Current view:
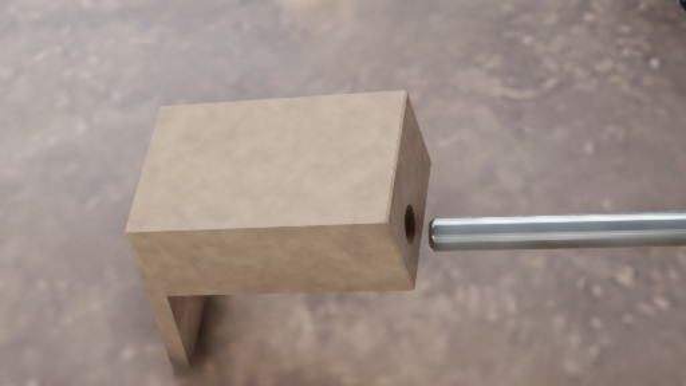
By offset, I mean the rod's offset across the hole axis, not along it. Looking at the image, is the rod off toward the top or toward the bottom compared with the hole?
It's off toward the bottom of the image.

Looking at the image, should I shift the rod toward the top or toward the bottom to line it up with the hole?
Shift it toward the top of the image.

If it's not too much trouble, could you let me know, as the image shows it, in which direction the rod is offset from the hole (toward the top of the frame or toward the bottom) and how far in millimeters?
Toward the bottom of the frame, 2.3 mm

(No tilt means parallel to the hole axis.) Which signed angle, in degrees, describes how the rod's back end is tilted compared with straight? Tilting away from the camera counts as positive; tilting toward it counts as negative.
+8°

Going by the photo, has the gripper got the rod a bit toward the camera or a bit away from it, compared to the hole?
A bit away from the camera, 4.7 mm.

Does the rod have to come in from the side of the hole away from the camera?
Yes
